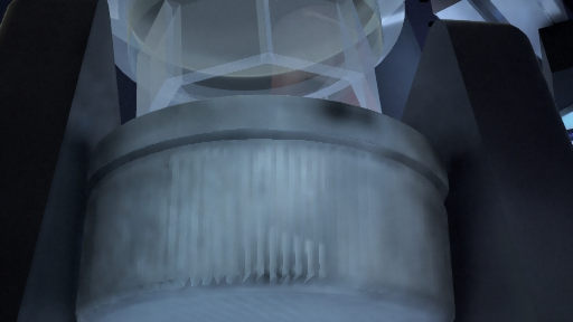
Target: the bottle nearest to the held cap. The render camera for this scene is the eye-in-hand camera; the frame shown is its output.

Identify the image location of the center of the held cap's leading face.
(267, 188)

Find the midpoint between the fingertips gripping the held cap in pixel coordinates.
(266, 94)

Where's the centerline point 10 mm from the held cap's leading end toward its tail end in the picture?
(266, 311)

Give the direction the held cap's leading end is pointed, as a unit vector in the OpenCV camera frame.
[-0.01, -0.89, 0.46]

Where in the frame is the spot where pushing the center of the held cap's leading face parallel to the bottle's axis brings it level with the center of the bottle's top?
(259, 90)

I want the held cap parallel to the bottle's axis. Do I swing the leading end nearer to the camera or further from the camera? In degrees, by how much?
nearer, 1°

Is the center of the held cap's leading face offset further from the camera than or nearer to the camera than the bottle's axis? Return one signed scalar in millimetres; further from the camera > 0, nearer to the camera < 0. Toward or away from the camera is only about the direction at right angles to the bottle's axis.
-6

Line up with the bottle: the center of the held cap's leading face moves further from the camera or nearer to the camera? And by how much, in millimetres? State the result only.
further, 6 mm

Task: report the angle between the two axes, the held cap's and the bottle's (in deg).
4°
